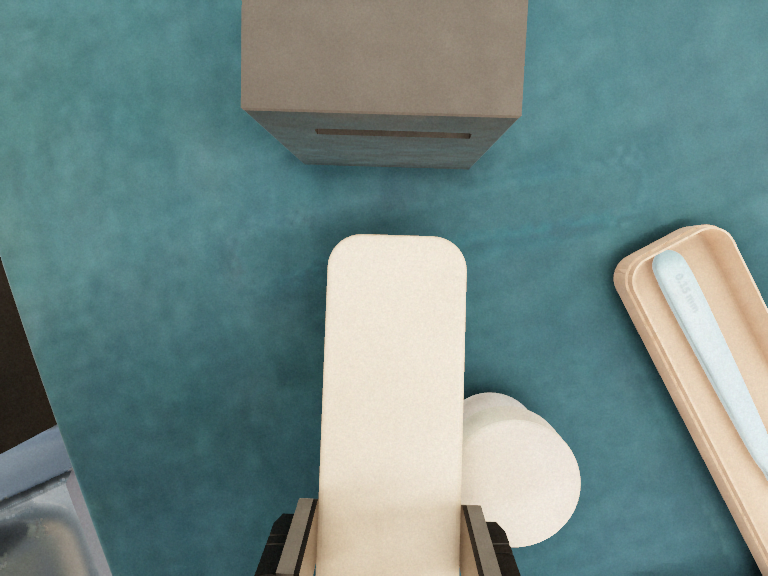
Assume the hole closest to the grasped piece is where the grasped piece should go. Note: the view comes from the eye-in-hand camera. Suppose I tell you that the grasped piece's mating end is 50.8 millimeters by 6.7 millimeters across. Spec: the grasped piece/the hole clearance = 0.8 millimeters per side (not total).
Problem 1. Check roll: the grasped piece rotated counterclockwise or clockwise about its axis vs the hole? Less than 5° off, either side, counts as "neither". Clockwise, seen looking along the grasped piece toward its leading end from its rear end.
neither
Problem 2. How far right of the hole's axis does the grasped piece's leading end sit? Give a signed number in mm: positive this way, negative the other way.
3
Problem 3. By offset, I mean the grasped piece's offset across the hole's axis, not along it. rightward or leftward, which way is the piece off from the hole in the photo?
rightward
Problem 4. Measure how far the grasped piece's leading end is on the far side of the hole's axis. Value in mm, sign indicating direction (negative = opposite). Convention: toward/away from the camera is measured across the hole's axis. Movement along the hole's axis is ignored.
12
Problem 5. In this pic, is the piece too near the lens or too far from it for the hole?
Too far
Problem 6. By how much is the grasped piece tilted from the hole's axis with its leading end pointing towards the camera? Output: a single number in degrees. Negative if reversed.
-8
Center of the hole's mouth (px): (393, 133)
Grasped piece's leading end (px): (398, 235)
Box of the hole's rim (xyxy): [313, 128, 473, 138]
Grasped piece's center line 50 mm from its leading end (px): (393, 372)
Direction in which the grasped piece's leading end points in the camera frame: [0.03, -1.00, 0.05]
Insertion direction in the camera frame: [0.03, -1.00, -0.09]
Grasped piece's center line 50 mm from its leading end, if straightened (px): (393, 368)
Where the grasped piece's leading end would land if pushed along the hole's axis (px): (401, 141)
